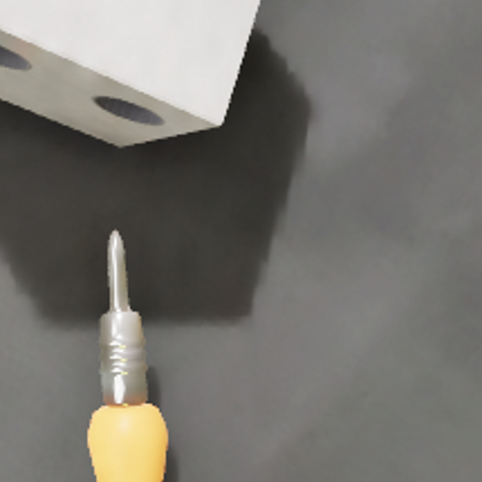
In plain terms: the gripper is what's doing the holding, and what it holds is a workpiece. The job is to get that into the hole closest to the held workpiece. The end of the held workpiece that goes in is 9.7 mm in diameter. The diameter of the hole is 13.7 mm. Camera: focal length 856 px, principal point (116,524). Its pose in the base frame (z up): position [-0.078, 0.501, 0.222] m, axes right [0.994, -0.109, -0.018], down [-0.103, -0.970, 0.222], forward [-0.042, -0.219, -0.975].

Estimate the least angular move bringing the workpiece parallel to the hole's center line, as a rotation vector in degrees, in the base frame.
[1, 0, -20]
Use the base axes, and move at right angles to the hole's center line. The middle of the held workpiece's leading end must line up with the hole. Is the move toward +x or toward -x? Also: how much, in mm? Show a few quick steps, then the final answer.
Move to the right ≈ -3.9 mm, along [0.92, -0.39, -0.06]
Move away from the viewer ≈ 0.4 mm, along [-0.06, 0.02, -1.00]
x: -3.9 × 0.92 + 0.4 × -0.06 = -3.6 mm
=> -x, 3.6 mm
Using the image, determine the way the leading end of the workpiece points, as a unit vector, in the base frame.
[0.04, 1.00, -0.01]
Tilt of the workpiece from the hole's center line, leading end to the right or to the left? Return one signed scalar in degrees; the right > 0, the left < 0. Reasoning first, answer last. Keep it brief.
Leading end at (114,230)
30 mm back along its center line: (124,381)
If it were straight, that would be at (73,375)
The difference has a component of 50.1 px to the right
At about 4.81 px/mm, that's 50.1 / 4.81 = 10.4 mm
Its rear end leans asin(10.4 / 30) = 20° that way, so its leading end points to the left
=> -20
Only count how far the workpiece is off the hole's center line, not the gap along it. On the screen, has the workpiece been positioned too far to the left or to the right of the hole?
It has been positioned too far to the right.
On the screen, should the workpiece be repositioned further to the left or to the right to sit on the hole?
It should be repositioned further to the left.
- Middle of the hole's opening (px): (128,111)
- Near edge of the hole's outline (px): (130,102)
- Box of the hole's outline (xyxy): [94, 96, 161, 124]
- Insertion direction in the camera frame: [0.29, -0.93, -0.22]
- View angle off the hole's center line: 78°
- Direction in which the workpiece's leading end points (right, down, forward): [-0.07, -0.98, -0.21]
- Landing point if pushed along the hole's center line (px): (147,116)
